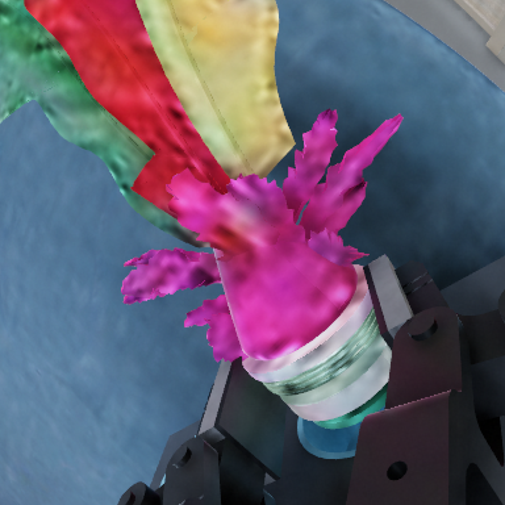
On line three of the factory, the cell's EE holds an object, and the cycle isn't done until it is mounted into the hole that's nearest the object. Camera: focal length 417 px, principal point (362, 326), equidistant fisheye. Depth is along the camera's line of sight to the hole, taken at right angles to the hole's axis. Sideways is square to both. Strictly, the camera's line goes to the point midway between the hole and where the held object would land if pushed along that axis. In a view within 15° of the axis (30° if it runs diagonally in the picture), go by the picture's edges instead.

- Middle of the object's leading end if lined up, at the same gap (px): (350, 375)
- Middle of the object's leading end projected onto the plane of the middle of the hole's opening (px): (369, 398)
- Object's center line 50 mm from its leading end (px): (250, 246)
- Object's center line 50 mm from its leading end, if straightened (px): (251, 245)
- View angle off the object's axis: 56°
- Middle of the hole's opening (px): (363, 391)
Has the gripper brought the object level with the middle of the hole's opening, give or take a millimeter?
No
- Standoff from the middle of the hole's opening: 8 mm
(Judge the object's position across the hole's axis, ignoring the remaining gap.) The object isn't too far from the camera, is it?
No, it isn't.
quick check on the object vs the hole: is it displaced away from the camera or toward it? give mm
toward the camera, 5 mm
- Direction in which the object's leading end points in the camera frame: [0.51, 0.72, 0.47]
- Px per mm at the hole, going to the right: 3.2
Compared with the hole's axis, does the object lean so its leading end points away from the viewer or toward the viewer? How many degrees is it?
Away, 1°
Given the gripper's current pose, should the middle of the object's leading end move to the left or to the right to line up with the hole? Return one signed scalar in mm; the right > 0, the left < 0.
0
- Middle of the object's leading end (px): (356, 382)
